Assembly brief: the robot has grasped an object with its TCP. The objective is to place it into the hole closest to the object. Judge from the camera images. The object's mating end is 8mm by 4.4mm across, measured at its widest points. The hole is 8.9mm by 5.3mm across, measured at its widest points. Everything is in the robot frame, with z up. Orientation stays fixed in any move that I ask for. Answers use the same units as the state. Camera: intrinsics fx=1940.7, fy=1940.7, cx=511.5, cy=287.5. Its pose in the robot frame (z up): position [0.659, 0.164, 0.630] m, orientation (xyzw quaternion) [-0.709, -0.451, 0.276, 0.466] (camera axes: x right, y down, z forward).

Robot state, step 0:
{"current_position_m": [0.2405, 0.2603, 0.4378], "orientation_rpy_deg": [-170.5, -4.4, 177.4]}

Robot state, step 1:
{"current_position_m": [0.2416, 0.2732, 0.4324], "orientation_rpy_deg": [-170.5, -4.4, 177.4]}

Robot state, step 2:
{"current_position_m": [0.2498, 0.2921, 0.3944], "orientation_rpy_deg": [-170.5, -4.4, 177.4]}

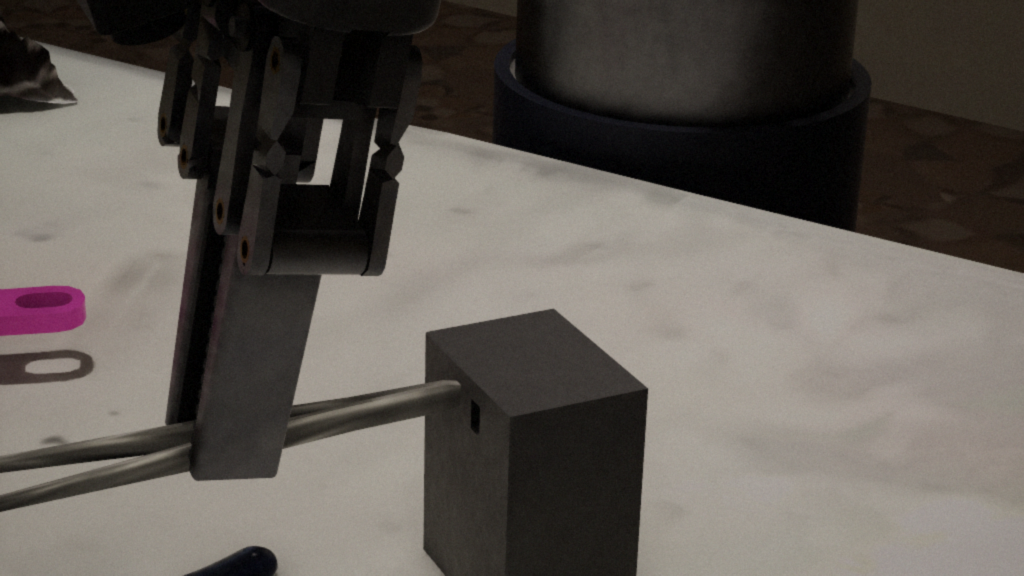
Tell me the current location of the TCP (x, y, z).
[0.2498, 0.2921, 0.3944]
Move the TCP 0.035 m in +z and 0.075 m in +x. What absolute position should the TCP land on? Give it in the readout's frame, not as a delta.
[0.3248, 0.2921, 0.4294]
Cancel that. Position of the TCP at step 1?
[0.2416, 0.2732, 0.4324]
